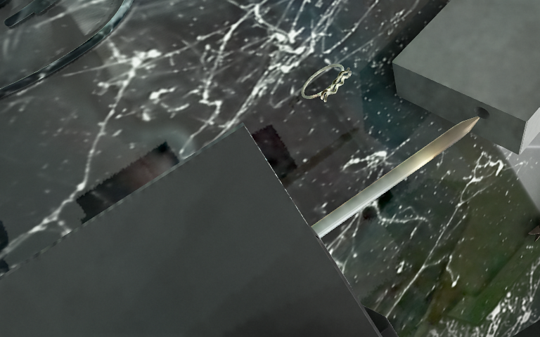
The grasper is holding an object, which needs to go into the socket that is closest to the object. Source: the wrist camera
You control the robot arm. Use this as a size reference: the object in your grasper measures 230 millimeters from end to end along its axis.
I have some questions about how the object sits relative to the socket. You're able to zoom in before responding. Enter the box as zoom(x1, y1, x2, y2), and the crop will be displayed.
zoom(420, 80, 520, 180)
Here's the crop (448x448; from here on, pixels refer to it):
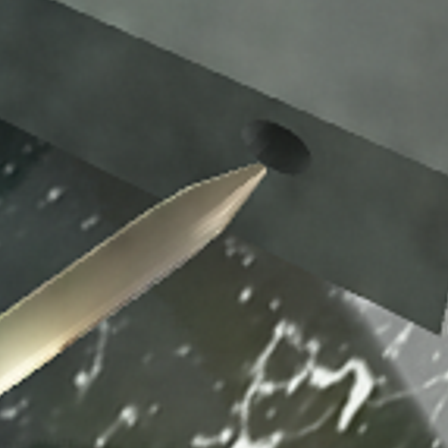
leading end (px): (261, 168)
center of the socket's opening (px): (276, 147)
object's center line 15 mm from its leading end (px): (119, 270)
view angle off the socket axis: 59°
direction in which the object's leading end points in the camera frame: [0.82, -0.55, 0.14]
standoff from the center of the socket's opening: 5.3 mm
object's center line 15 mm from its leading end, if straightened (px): (146, 298)
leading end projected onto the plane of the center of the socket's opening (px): (301, 123)

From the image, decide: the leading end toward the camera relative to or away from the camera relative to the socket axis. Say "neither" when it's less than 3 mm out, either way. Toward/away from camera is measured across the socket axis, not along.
toward

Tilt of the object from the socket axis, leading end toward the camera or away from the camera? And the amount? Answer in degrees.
away, 2°

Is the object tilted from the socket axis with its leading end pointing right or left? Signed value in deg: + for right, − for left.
+12

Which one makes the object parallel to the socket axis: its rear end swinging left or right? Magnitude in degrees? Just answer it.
right, 12°
